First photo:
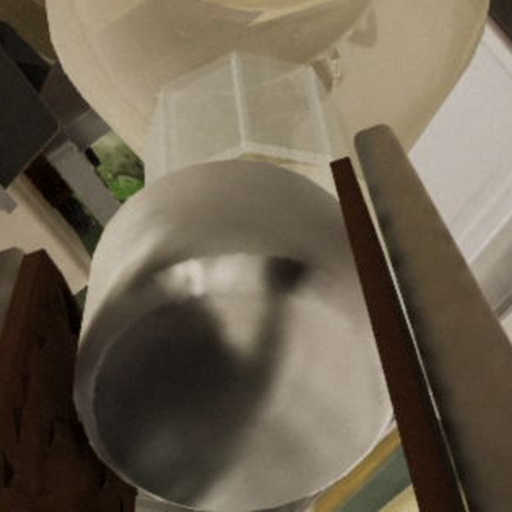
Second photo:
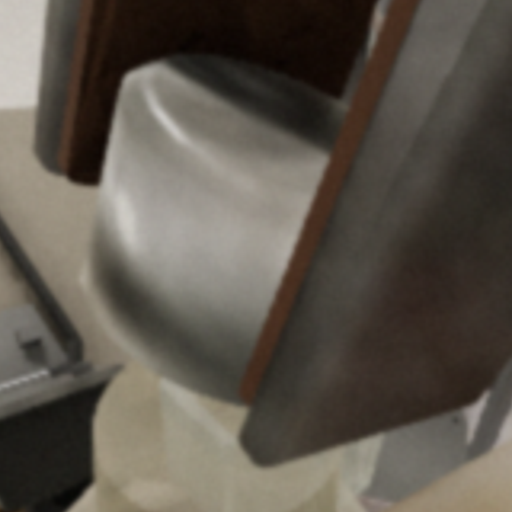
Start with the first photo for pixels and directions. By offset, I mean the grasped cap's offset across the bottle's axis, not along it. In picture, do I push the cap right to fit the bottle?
Yes
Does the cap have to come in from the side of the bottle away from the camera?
Yes
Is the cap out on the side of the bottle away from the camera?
Yes
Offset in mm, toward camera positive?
-3 mm
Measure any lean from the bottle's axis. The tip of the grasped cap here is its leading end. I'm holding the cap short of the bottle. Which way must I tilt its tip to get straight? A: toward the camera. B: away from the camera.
A
